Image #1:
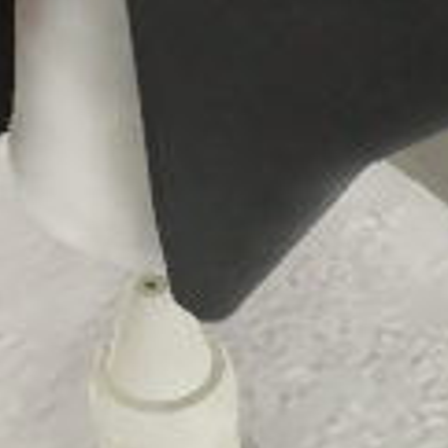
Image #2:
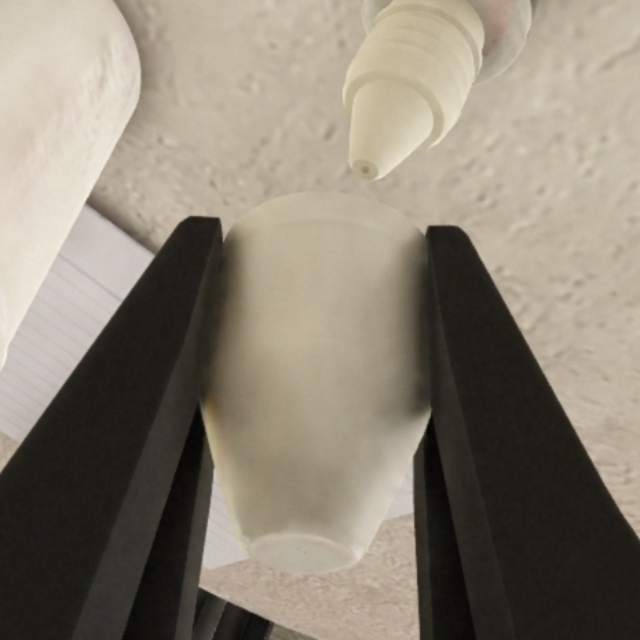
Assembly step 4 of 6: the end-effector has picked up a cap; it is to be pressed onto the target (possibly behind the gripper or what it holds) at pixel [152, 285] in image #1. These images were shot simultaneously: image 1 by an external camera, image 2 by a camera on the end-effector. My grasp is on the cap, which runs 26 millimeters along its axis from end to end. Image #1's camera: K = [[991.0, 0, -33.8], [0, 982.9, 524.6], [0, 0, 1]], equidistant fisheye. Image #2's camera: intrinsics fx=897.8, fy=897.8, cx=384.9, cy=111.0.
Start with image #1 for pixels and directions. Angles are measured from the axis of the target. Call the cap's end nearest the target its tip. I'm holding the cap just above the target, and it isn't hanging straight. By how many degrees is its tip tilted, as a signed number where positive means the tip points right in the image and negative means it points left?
-10°
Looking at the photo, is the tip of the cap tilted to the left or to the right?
To the left.
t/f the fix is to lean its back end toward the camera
false
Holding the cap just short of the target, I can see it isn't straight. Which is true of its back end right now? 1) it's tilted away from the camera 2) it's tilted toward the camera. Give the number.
2
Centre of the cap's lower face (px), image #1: x=143, y=165
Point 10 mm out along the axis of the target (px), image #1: x=143, y=189
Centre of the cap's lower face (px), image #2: x=328, y=261
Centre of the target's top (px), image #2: x=365, y=169
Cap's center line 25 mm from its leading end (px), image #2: x=302, y=542
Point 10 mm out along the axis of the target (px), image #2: x=334, y=240
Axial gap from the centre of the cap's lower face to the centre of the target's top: 12.5 mm
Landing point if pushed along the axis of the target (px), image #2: x=368, y=171
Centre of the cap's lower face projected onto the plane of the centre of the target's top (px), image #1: x=154, y=287
